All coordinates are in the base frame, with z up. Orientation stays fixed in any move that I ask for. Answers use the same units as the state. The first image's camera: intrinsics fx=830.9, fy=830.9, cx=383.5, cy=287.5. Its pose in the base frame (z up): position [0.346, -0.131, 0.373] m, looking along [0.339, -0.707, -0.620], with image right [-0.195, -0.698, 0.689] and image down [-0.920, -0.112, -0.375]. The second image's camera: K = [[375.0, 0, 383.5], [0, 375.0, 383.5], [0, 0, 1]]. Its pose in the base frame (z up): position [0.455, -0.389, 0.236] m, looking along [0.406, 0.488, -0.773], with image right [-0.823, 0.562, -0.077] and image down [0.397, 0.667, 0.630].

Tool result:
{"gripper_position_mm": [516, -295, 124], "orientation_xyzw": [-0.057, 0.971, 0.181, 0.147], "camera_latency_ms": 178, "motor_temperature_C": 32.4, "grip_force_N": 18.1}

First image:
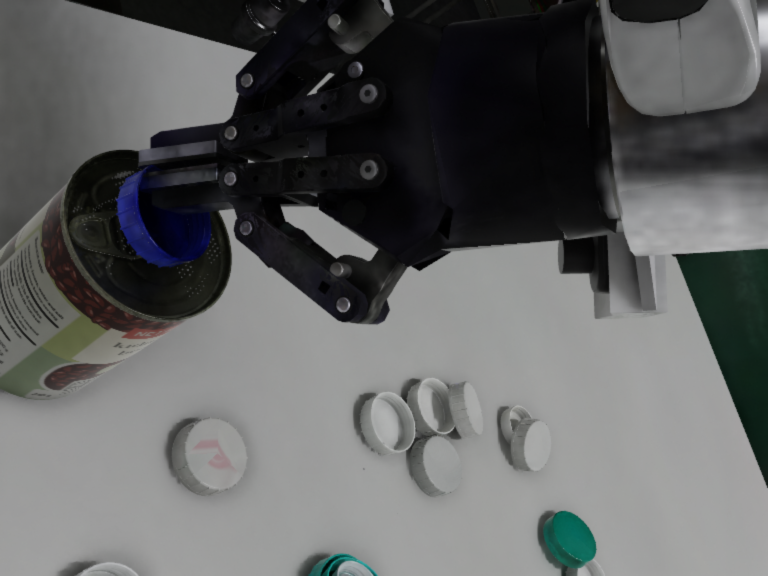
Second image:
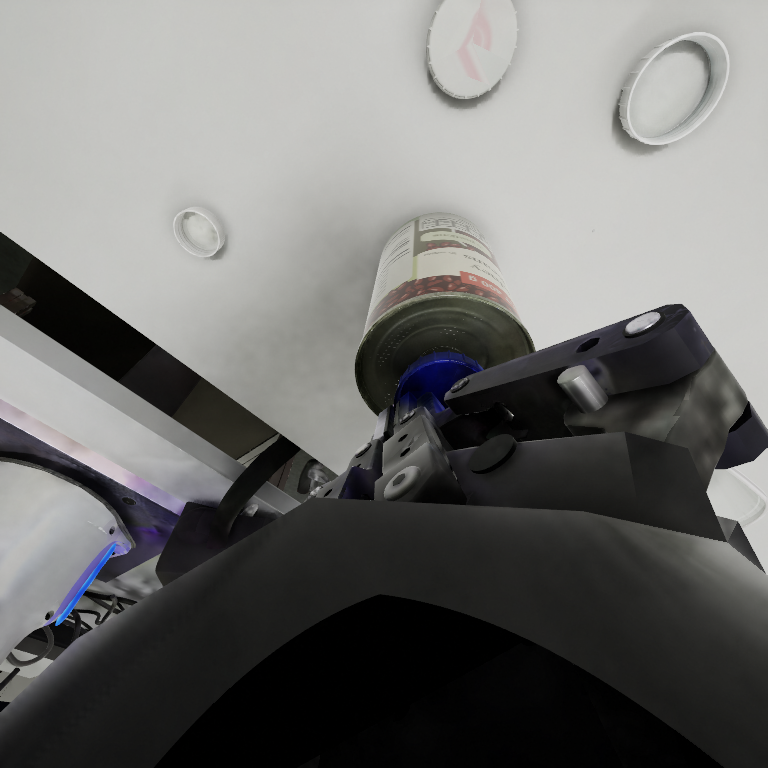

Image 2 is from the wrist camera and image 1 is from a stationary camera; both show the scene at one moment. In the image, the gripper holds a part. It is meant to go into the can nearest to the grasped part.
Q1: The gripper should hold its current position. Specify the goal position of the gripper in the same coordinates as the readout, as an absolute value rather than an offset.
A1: [516, -295, 124]
